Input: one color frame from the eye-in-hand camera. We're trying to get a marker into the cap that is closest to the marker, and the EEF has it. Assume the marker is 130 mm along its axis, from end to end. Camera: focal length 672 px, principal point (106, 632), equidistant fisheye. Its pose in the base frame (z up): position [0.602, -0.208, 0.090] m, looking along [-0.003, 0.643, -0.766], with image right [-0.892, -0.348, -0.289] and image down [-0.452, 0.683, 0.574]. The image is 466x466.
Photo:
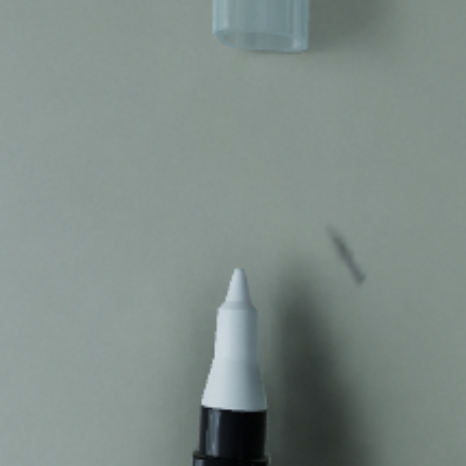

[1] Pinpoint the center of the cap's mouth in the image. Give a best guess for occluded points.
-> (261, 40)
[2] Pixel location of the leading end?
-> (239, 266)
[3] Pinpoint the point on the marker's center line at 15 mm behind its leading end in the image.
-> (235, 387)
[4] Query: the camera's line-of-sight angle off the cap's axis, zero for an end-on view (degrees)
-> 76
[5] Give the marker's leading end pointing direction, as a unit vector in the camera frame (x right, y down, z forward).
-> [0.01, -0.90, -0.44]
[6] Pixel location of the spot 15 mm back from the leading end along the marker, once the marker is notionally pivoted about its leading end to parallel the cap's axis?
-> (231, 382)
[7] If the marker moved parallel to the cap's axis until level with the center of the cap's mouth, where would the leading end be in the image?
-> (247, 39)
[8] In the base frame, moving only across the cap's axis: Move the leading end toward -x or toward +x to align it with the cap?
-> -x
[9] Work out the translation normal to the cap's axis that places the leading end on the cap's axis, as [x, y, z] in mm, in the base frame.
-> [-1.4, -0.6, -0.3]
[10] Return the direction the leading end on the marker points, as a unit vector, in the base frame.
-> [0.40, -0.90, -0.18]
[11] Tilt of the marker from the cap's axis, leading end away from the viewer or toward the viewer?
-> away
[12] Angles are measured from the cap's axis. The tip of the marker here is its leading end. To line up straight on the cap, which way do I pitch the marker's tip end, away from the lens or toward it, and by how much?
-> Toward the lens, 11°
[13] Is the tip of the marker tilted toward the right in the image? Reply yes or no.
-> no
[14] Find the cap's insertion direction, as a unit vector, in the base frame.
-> [0.36, -0.93, 0.01]
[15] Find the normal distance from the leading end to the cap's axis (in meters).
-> 0.0015
